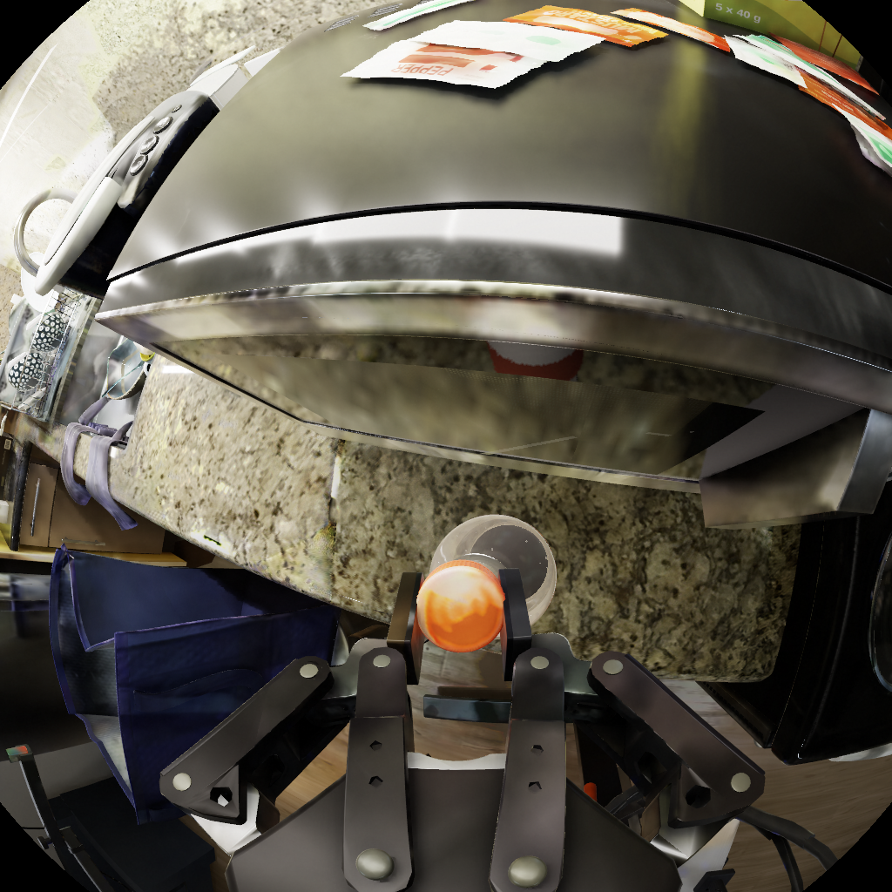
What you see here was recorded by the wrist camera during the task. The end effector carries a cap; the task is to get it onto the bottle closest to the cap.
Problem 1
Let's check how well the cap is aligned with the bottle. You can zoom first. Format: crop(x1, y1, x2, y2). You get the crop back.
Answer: crop(380, 500, 530, 650)
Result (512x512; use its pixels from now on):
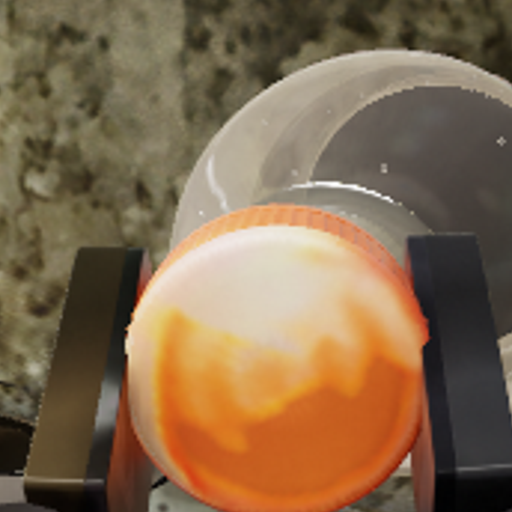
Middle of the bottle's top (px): x=325, y=314
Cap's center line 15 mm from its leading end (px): x=278, y=375
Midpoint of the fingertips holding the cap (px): x=283, y=299
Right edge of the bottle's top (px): x=460, y=314
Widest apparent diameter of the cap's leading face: 287 px
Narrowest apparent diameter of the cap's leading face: 272 px
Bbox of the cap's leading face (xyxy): [137, 204, 422, 478]
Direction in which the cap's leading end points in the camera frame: [0.05, 0.20, 0.98]
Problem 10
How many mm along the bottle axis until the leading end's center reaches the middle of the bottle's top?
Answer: Hard to tell when looking along the axis: probably 19 to 36 mm. A side view would help.
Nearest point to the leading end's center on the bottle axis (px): x=278, y=351
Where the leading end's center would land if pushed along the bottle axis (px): x=326, y=307
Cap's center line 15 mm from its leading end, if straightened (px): x=246, y=370
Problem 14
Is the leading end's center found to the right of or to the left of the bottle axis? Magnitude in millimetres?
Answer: Right, 0.1 mm
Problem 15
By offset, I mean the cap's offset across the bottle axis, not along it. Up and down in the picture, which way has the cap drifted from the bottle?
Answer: Up
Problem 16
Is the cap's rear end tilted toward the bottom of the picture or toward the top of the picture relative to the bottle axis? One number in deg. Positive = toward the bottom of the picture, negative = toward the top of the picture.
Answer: +2
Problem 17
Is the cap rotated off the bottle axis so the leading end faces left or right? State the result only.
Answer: Left
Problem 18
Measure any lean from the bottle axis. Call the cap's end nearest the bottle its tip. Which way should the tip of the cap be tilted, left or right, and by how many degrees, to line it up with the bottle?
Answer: Right, 11 degrees
